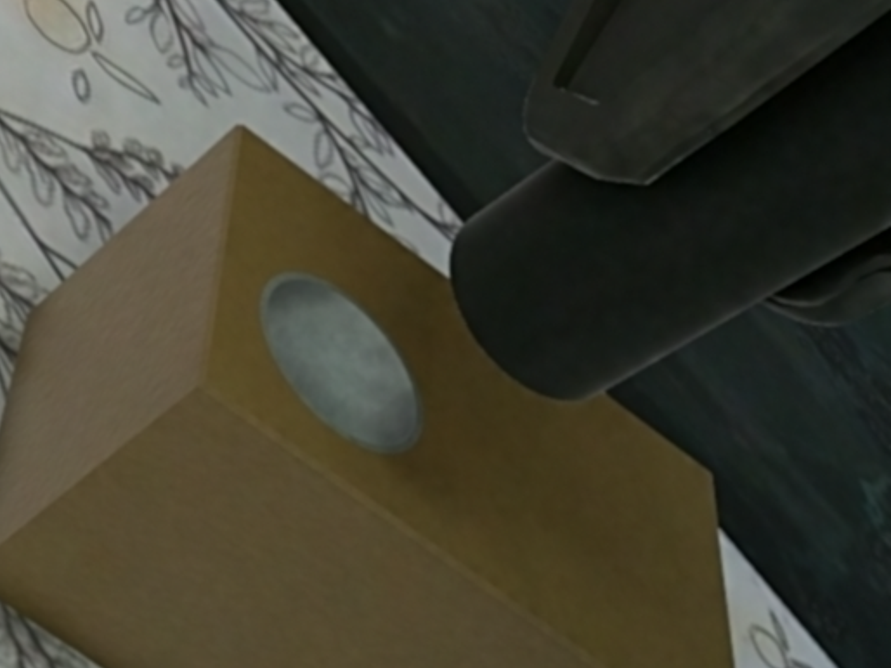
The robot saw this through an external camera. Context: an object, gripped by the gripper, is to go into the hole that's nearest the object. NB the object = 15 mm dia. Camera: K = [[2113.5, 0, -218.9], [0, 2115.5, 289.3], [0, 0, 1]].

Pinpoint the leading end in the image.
(531, 306)
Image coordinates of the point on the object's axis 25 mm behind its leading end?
(817, 123)
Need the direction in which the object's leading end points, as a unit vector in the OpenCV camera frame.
[-0.43, 0.46, 0.78]
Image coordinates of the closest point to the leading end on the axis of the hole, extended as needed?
(520, 224)
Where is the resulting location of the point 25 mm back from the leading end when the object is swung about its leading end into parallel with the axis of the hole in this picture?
(832, 88)
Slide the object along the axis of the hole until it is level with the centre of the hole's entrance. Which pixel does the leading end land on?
(345, 442)
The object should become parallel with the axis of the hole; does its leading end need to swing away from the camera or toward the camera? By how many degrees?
toward, 12 degrees
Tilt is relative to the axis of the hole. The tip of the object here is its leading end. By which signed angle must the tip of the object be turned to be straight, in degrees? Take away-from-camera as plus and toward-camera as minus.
-12°
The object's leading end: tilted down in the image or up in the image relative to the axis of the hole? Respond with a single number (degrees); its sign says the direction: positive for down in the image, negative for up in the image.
-3
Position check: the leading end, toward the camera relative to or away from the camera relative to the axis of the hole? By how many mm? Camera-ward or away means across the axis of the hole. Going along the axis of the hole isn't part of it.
toward, 7.3 mm
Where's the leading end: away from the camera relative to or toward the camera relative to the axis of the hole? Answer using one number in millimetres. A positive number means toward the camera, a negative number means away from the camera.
7.3
